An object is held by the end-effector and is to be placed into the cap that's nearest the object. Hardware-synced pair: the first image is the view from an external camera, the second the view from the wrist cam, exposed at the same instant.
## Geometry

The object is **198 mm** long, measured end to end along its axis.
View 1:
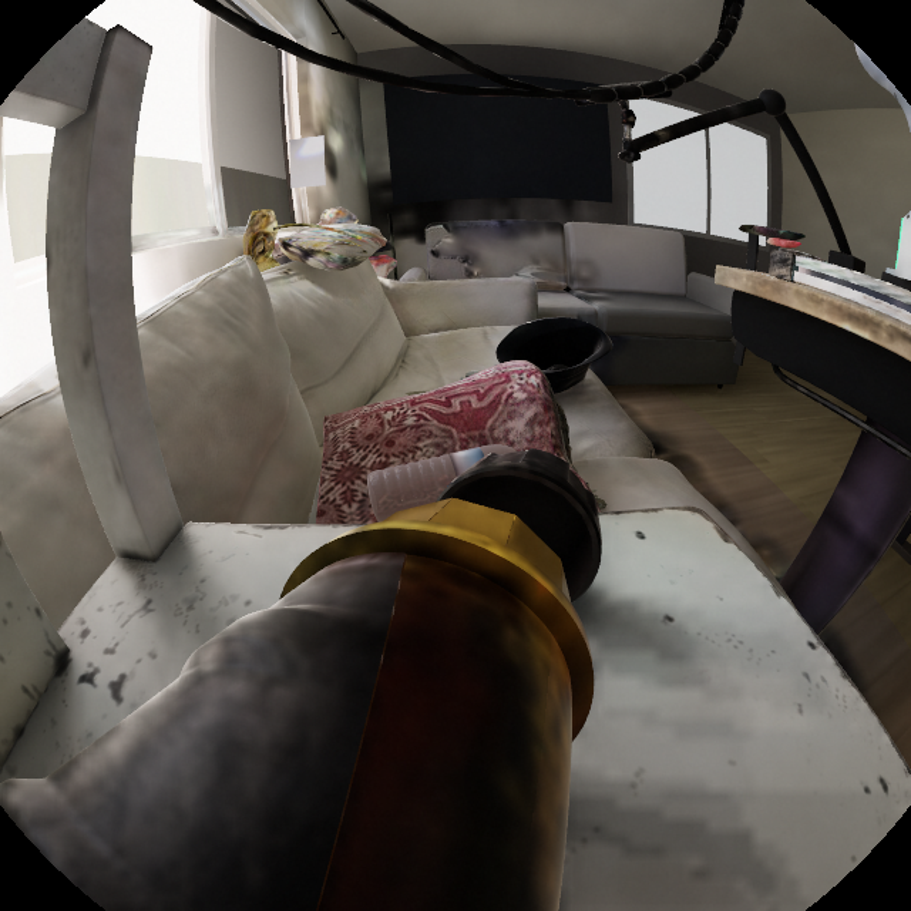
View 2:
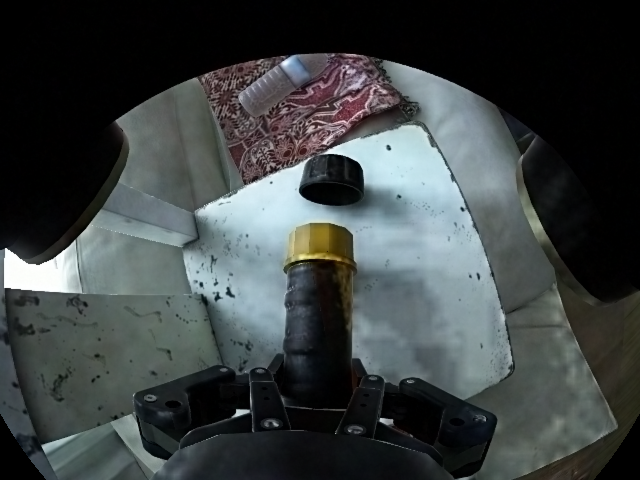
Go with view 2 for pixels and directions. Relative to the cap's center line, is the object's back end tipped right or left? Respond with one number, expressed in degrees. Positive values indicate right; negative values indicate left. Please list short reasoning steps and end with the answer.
Leading end at (321, 238)
50 mm back along its center line: (319, 307)
If it were straight, that would be at (315, 308)
The difference has a component of 4.5 px right
At about 1.48 px/mm, that's 4.5 / 1.48 = 3.0 mm
Its back end leans asin(3.0 / 50) = 3° that way, so its leading end points left
=> +3
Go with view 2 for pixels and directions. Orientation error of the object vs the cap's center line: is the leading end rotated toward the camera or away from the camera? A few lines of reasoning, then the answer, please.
If it were straight, the object would be seen about 78° from end-on
It's seen about 64° from end-on
Its back end leans 78 - 64 = 14° toward the camera, so its leading end points away from the camera
=> Away
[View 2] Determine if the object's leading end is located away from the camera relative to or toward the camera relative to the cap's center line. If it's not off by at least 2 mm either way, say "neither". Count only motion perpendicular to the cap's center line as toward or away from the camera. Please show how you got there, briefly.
View 2: leading end at (321, 238), cap at (331, 195)
View 1: leading end at (457, 608), cap at (510, 551)
Let g be the gap along the axis, d the offset away from view 2's camera, and s the offset to the right in view 2
s ≈ -4.8 mm
In view 2 it looks 31.4 mm out along the axis: 0.93 g + 0.37 d = 31.4
In view 1 it looks 14.9 mm out along the axis: 0.58 g + 0.81 d - 0.04 s = 14.9
Solving: g = 37.1 mm, d = -8.4 mm
=> Toward
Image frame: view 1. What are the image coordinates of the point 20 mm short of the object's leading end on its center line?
(429, 665)
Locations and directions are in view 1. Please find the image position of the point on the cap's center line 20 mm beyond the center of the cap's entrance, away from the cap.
(491, 594)
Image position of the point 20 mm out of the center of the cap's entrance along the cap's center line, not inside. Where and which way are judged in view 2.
(329, 219)
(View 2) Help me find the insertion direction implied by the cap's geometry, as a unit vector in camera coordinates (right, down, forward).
[0.09, -0.98, 0.20]
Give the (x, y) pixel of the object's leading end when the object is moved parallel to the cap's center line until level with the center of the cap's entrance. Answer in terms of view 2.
(325, 190)
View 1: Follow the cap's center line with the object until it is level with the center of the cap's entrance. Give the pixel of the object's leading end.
(502, 521)
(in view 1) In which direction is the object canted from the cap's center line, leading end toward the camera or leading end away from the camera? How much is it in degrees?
15° away
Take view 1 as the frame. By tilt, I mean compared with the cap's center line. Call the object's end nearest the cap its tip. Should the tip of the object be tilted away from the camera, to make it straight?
No
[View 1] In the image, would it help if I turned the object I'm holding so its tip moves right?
Yes
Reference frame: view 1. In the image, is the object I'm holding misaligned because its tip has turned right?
No
